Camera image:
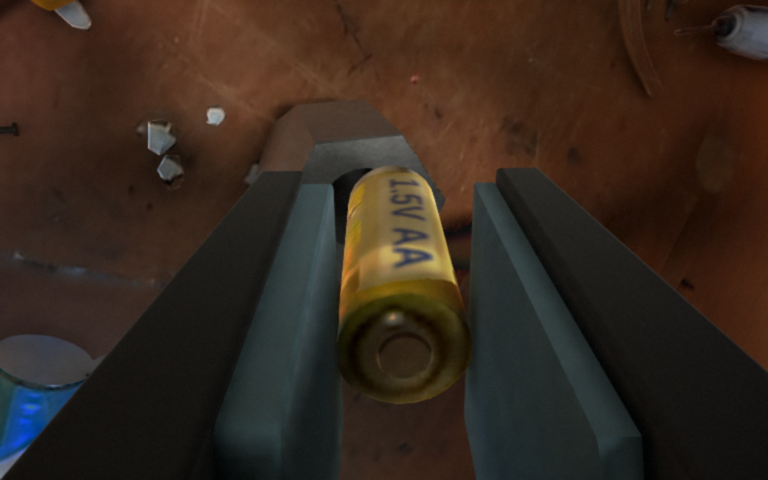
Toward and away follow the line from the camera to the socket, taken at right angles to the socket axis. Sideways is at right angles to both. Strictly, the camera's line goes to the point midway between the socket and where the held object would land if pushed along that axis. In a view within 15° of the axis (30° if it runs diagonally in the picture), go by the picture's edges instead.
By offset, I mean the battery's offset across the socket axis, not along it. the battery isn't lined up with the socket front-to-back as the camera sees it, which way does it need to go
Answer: back, away from the camera
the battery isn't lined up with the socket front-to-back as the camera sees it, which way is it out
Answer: forward, toward the camera
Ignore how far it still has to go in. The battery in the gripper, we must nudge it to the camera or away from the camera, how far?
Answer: Away from the camera, 9.6 mm.
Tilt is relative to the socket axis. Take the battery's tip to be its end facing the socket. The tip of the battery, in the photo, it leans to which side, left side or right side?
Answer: right
